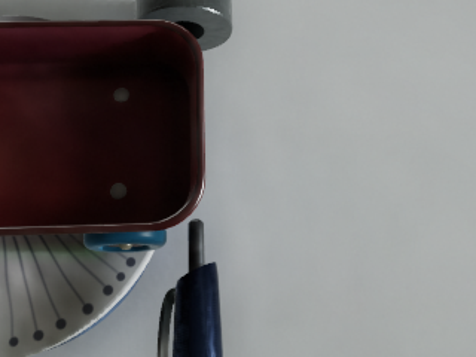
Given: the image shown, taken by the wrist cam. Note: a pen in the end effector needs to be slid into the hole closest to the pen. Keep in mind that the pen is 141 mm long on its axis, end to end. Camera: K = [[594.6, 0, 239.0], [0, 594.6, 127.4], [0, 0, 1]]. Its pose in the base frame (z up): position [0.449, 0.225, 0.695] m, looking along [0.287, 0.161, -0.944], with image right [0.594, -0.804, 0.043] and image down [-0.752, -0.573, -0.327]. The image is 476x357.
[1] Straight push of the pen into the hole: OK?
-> No. Tilt the pen's rear end 8° farther from the camera, pivoting on its leading end. Move the pen 3 mm left. Then slide it straight in.

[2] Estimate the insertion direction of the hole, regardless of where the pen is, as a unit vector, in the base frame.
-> [0.78, 0.62, 0.00]

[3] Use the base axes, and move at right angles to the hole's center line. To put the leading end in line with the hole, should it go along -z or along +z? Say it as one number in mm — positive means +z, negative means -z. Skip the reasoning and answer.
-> 0

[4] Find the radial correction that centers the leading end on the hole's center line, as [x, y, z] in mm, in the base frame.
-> [-1.8, 2.2, 0.4]

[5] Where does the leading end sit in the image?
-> (195, 219)

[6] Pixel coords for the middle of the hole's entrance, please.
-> (184, 31)

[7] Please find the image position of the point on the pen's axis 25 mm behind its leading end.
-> (197, 320)

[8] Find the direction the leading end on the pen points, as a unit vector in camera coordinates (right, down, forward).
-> [-0.05, -0.89, 0.45]

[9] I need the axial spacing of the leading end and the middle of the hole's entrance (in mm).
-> 54 mm

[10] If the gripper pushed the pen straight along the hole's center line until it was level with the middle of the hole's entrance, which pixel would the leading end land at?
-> (194, 32)

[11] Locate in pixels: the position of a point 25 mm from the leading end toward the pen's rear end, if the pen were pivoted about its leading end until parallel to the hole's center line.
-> (196, 321)

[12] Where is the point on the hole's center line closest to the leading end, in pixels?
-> (184, 219)
